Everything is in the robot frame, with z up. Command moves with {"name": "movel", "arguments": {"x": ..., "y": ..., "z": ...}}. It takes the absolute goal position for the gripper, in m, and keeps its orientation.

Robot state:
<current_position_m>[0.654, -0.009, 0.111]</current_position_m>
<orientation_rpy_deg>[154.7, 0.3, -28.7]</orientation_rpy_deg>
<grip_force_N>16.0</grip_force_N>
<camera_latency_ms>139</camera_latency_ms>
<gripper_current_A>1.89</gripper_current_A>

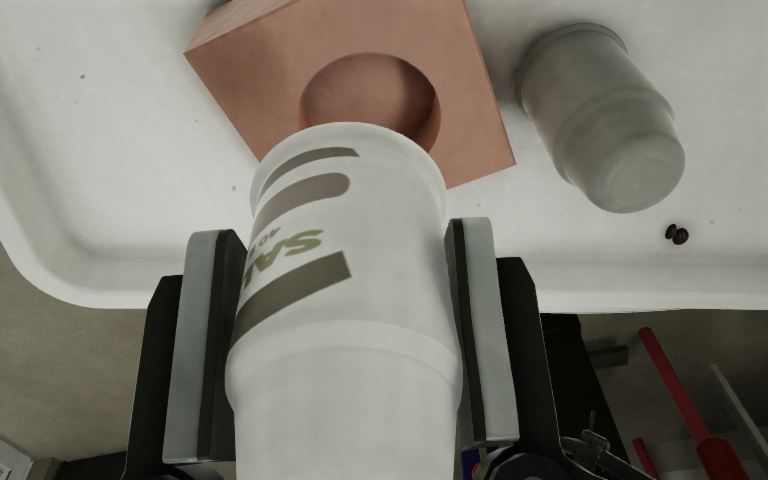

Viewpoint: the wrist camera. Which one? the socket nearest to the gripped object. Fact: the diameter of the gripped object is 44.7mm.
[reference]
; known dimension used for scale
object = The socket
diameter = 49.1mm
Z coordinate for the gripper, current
0.111 m
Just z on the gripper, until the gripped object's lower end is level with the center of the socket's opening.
{"name": "movel", "arguments": {"x": 0.654, "y": -0.009, "z": 0.045}}
